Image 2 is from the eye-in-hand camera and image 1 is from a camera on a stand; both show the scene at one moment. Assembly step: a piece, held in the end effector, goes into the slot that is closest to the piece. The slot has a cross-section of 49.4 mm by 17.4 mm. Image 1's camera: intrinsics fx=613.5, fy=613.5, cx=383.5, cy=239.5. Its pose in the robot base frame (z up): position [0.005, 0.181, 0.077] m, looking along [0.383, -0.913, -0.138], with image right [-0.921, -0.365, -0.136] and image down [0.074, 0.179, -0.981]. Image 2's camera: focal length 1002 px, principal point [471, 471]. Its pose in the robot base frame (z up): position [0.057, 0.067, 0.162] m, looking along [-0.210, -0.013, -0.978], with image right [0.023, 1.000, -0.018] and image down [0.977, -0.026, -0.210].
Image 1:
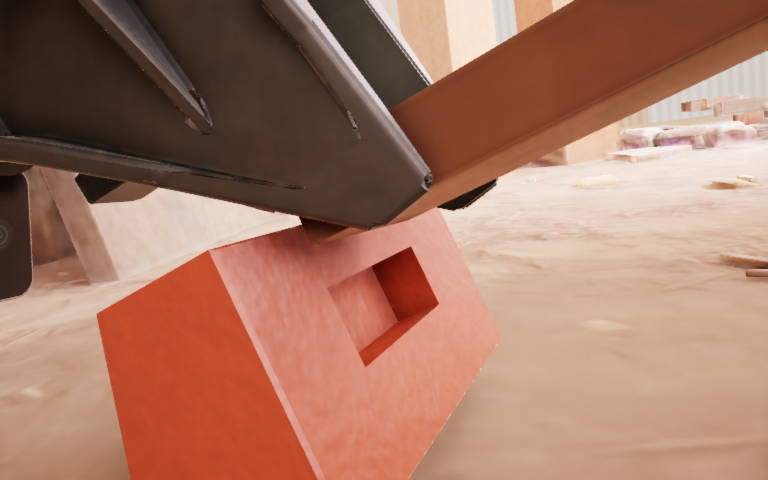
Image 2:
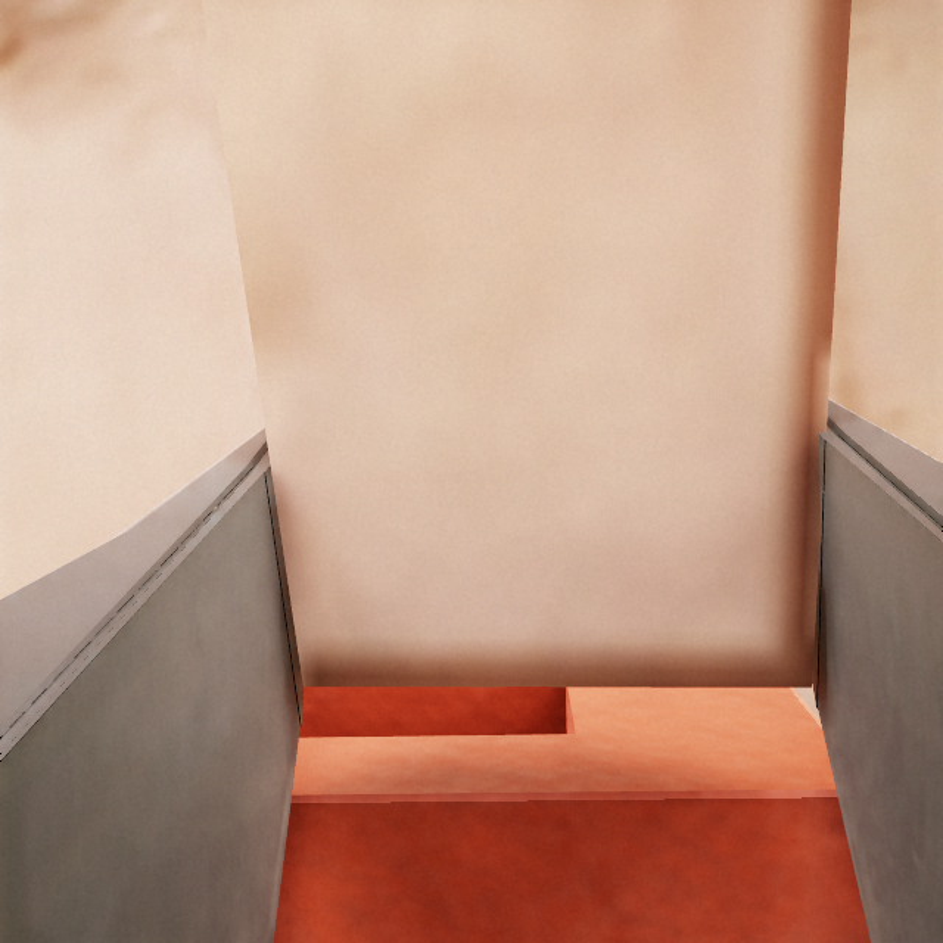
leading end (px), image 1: [351, 202]
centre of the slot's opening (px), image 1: [391, 297]
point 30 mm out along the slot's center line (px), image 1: [507, 245]
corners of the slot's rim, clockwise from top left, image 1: [327, 287], [411, 246], [439, 304], [365, 367]
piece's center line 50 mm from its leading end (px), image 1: [601, 73]
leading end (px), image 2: [552, 669]
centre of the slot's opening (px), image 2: [355, 706]
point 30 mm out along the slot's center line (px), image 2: [343, 447]
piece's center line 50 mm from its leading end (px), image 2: [531, 101]
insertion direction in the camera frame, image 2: [0.03, 0.99, 0.14]
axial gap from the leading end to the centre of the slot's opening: 11.7 mm
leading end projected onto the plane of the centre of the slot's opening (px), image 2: [554, 789]
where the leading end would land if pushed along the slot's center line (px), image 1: [305, 227]

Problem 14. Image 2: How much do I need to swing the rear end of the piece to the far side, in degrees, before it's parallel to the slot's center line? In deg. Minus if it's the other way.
-1

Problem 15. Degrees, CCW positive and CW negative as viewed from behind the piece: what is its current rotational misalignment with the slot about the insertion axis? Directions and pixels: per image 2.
-2°

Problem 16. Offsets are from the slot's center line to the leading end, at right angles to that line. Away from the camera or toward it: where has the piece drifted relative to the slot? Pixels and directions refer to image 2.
Toward it

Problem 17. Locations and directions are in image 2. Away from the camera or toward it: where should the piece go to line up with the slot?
Away from it

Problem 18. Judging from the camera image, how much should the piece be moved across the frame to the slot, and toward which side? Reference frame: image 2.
20.2 mm toward the left

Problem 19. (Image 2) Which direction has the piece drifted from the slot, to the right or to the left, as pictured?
It has drifted to the right.

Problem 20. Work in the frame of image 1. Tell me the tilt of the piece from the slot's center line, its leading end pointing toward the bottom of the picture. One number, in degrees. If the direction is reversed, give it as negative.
-1
